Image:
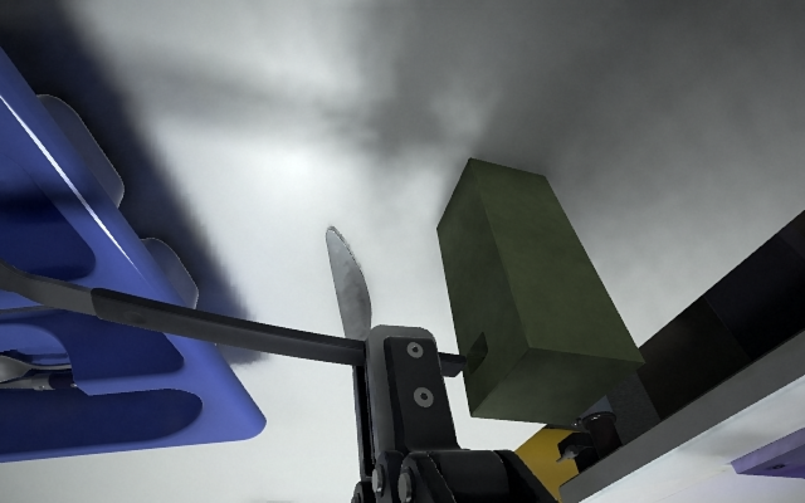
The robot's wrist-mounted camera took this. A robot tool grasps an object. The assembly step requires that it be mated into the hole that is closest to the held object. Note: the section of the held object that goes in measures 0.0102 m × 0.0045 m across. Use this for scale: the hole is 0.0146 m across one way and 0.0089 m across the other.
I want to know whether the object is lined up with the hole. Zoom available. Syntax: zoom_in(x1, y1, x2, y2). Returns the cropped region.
zoom_in(410, 310, 540, 440)
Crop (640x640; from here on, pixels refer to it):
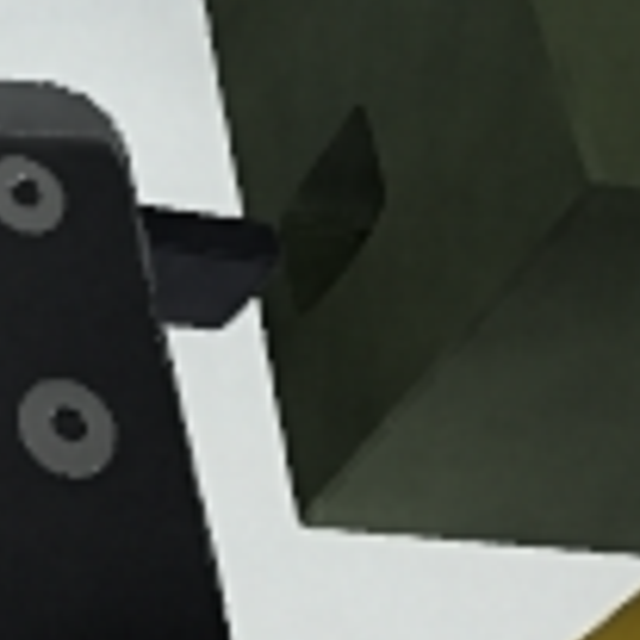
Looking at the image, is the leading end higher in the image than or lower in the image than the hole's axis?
lower
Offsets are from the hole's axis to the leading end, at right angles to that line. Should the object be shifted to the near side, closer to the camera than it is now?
Yes
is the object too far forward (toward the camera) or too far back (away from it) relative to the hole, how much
too far back, 5 mm
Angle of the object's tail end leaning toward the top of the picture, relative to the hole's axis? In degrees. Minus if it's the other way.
4
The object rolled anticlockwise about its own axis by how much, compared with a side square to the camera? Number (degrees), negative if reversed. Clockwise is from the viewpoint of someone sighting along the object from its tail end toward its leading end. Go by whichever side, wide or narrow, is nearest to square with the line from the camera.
34
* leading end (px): (259, 282)
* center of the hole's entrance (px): (330, 214)
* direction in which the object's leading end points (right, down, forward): [0.95, 0.23, 0.21]
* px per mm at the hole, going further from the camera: 6.6
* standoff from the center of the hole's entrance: 0.2 cm
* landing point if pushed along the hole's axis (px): (291, 286)
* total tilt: 4 degrees
